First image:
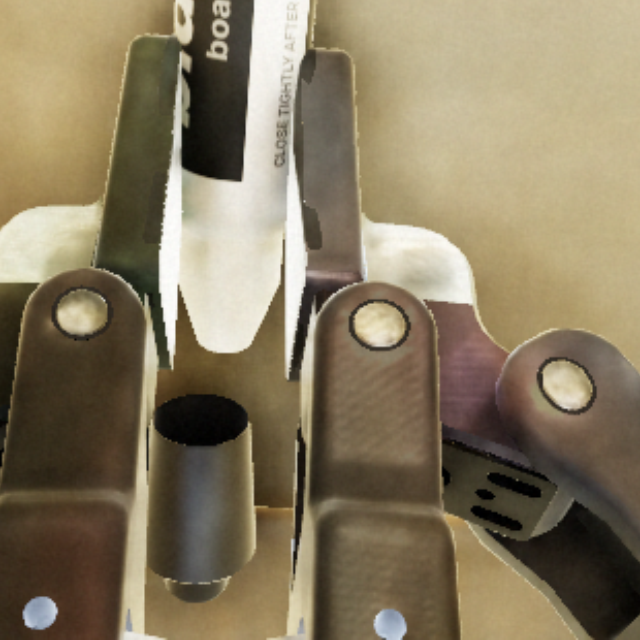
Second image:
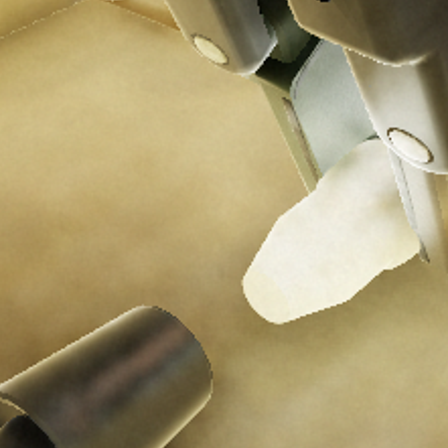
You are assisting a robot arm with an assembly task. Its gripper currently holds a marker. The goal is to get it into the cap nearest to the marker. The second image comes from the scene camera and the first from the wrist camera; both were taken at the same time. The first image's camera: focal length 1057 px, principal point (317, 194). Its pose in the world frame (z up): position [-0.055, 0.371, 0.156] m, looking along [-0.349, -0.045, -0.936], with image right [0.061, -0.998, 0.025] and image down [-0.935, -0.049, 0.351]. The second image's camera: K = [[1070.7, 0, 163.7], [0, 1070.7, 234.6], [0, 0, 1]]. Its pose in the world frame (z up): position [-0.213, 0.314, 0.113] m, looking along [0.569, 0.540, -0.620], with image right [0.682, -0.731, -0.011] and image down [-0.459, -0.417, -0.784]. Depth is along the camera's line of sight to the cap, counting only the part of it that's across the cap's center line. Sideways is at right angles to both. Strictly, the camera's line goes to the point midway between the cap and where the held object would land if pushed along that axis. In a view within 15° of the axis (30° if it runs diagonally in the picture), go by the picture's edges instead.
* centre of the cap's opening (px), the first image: (200, 421)
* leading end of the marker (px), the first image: (224, 337)
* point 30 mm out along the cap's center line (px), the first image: (205, 238)
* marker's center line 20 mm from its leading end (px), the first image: (232, 213)
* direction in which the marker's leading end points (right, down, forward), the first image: [-0.09, 0.91, 0.41]
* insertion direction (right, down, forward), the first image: [-0.06, 0.94, 0.35]
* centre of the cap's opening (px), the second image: (167, 357)
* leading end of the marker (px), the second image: (265, 297)
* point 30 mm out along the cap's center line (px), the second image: (312, 246)
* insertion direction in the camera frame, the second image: [-0.68, 0.46, -0.57]
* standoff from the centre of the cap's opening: 15.3 mm
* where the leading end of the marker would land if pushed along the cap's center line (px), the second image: (187, 358)
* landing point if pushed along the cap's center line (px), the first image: (221, 428)
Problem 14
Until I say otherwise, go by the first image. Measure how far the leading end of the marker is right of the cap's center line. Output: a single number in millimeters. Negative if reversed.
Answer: 3.2
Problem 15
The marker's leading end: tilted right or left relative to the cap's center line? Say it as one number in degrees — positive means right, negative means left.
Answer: -1
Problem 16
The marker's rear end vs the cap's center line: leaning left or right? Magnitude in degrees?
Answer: 1° right
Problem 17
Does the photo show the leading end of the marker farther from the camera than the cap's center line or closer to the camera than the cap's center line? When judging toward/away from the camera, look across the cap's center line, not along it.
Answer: closer
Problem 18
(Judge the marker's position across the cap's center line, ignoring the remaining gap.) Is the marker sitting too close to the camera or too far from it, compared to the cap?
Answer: Too close
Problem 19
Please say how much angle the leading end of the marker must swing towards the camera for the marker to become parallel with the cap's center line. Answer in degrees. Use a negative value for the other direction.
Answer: 4
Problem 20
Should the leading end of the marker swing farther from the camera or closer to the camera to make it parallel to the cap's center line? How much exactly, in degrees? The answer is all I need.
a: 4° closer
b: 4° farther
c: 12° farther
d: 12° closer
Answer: a
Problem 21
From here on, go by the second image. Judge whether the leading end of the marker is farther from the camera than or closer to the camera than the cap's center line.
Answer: closer
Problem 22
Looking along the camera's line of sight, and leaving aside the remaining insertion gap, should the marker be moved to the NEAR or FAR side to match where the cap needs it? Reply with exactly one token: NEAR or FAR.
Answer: FAR
